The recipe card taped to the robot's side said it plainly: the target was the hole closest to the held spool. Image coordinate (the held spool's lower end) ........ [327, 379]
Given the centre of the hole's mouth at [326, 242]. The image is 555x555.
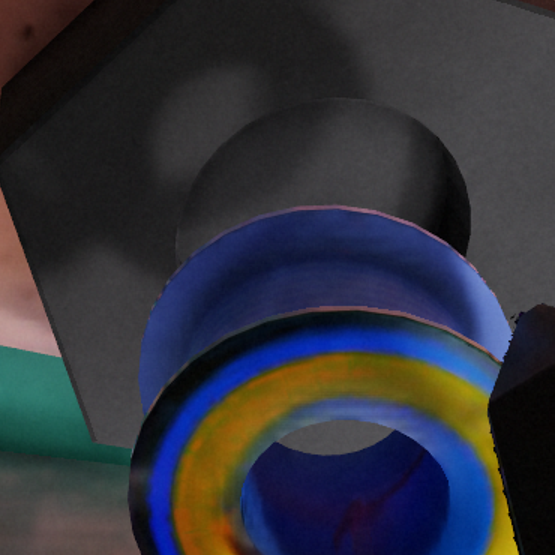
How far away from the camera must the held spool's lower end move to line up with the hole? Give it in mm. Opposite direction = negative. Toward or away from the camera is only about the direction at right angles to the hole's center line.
6
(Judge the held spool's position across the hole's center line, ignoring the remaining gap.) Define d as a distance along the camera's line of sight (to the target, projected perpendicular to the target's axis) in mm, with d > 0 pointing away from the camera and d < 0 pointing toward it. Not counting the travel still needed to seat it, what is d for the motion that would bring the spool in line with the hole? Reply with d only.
6
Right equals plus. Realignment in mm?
6 mm
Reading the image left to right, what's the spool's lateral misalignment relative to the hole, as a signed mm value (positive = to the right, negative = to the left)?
-6 mm
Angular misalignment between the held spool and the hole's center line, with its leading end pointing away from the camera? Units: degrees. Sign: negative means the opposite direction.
5
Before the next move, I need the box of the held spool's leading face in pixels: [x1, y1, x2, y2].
[140, 206, 516, 529]
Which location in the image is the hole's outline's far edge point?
[369, 360]
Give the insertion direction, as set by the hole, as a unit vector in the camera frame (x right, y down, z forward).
[-0.21, -0.46, 0.86]
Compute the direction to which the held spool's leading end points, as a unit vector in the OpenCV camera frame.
[0.01, -0.46, 0.89]
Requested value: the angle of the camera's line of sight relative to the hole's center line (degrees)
29°
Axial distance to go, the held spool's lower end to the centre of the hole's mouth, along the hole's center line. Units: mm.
41 mm
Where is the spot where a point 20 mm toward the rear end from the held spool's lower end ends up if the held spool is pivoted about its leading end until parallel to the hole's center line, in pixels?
[364, 488]
